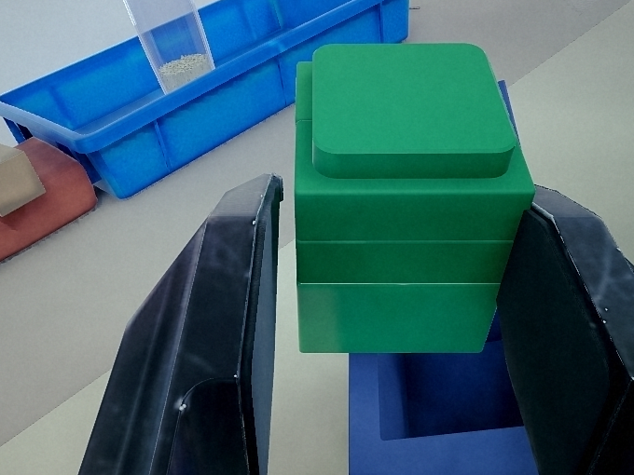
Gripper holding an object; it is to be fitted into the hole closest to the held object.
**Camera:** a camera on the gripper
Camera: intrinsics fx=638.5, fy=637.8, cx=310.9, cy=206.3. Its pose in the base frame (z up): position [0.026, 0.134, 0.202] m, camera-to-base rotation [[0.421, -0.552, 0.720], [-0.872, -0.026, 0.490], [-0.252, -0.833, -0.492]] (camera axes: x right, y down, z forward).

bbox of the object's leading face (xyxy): [298, 220, 483, 353]

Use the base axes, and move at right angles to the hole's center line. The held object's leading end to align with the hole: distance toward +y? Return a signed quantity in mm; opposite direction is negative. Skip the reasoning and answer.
-4
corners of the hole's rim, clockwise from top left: (375, 308), (512, 285), (539, 424), (380, 441)

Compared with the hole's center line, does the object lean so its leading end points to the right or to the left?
left

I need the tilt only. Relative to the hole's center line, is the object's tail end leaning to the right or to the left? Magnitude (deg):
22° right
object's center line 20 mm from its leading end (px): (392, 206)

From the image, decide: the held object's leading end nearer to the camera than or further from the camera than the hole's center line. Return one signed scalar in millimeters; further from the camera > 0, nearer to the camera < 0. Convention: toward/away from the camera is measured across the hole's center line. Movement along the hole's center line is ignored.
+2

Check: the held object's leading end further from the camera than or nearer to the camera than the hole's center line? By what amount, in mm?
2 mm further
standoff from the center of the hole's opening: 35 mm

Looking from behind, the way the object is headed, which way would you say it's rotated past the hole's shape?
Counterclockwise.

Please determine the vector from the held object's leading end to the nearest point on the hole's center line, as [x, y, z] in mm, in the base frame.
[0.8, -4.4, 0.3]
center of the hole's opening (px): (448, 360)

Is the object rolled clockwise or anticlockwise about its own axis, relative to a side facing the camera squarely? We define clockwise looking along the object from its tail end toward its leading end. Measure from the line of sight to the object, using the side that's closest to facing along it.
anticlockwise

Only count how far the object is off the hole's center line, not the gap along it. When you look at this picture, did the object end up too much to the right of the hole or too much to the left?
left

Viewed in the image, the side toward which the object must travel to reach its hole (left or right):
Right

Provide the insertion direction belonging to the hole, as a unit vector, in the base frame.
[0.33, 0.00, -0.94]
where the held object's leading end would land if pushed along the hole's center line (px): (428, 360)
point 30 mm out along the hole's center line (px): (413, 292)

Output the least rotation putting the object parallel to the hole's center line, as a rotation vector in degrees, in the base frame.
[-18, -11, -6]
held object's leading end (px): (383, 280)
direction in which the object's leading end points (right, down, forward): [0.00, 0.71, 0.71]
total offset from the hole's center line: 5 mm
